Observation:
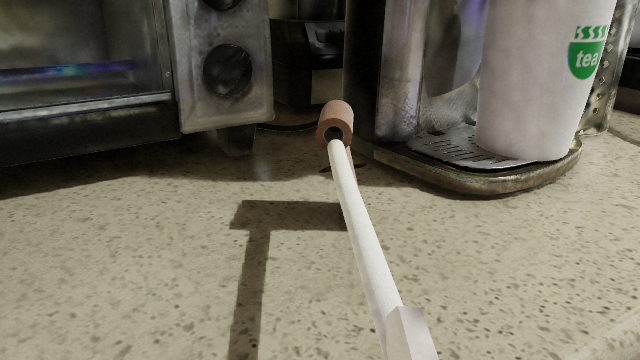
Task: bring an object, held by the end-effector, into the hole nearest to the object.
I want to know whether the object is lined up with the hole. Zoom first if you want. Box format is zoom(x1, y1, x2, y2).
zoom(280, 100, 380, 200)
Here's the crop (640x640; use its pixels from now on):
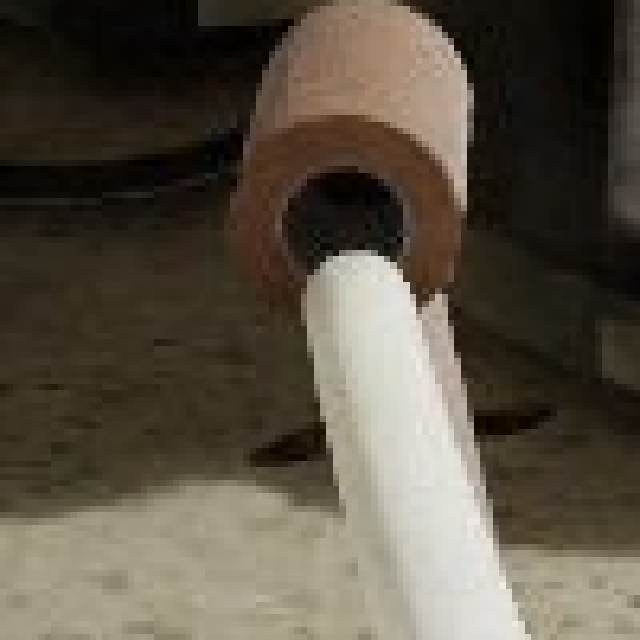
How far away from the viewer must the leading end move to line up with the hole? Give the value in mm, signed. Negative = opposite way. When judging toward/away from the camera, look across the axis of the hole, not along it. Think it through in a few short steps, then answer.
Leading end at [356, 297], hole at [344, 227]
Gap along the axis ≈ 0.3 mm
Pushed straight in, it lands at [356, 296]
Its miss has a component of 66.3 px away from the viewer
Scale that way ≈ 10.23 px/mm
Offset = 66.3 / 10.23 = 6.5 mm
=> -6.5
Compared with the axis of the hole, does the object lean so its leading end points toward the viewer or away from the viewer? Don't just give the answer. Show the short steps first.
Leading end at [356, 297]
50 mm back along its center line: [391, 500]
If it were straight, that would be at [324, 515]
The difference has a component of 23.6 px toward the viewer
At about 11.69 px/mm, that's 23.6 / 11.69 = 2.0 mm
Its back end leans asin(2.0 / 50) = 2° that way, so its leading end points away from the viewer
=> Away
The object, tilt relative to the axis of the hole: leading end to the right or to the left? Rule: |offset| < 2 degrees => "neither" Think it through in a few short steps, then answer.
Leading end at [356, 297]
50 mm back along its center line: [391, 500]
If it were straight, that would be at [324, 515]
The difference has a component of 63.6 px to the right
At about 12.79 px/mm, that's 63.6 / 12.79 = 5.0 mm
Its back end leans asin(5.0 / 50) = 6° that way, so its leading end points to the left
=> Left
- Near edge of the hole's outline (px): [353, 168]
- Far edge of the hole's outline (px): [335, 285]
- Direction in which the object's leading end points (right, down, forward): [-0.03, -0.38, 0.92]
